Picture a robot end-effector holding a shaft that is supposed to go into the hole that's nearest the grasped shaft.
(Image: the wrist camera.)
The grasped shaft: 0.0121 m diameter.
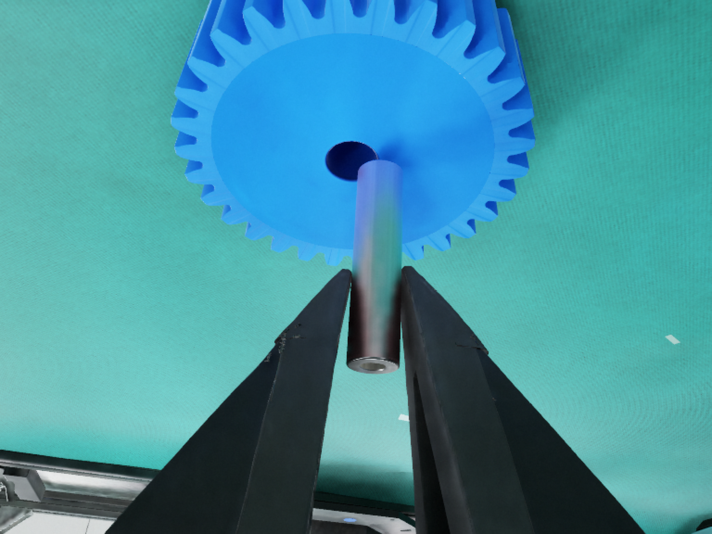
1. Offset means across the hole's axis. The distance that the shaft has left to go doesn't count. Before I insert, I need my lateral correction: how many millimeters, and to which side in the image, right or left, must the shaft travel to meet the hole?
7.8 mm, left
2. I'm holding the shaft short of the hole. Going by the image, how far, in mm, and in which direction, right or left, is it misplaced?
7.8 mm, right
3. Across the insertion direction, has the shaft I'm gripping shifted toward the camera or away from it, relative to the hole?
It has shifted toward the camera.
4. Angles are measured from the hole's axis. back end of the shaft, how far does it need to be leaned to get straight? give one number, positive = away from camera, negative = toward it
-10°
